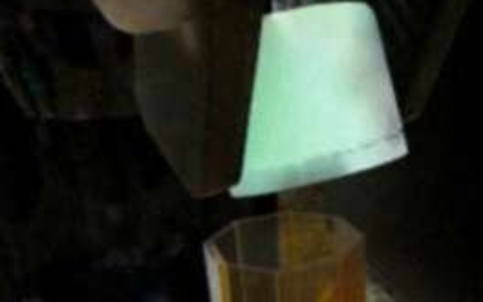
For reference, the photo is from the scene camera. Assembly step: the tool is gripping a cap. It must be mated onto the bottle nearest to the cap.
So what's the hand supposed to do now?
Tilt the cap's top 10 degrees right and 12 degrees closer to the camera, pivoting on its leading end. Shift the cap 6.9 mm left and 6.2 mm closer to the camera. Then push it straight on.

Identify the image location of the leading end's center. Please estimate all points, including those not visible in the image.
(320, 172)

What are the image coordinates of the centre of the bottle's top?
(284, 238)

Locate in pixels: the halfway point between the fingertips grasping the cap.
(285, 122)

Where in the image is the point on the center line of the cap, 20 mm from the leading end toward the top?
(290, 53)

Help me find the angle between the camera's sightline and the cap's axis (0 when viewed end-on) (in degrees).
85 degrees

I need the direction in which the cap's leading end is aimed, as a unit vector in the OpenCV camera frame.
[0.23, 0.95, 0.23]

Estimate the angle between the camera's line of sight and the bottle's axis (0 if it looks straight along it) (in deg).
68 degrees

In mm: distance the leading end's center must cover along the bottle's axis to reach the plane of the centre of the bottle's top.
9.2 mm

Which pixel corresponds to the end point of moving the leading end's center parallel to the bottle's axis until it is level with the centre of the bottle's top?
(323, 222)
